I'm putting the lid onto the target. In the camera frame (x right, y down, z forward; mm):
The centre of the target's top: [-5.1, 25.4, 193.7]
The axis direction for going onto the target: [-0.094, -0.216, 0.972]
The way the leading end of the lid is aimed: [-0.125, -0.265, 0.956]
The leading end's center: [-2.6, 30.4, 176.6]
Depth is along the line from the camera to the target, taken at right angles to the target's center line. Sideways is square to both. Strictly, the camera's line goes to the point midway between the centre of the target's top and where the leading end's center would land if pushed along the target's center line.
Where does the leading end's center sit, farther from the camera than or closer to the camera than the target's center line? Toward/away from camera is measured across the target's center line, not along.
Farther

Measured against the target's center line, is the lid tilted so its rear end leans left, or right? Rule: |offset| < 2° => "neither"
neither

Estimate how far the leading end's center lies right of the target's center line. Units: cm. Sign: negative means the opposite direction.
+0.06

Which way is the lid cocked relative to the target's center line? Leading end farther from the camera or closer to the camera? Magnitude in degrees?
Closer, 3.2°
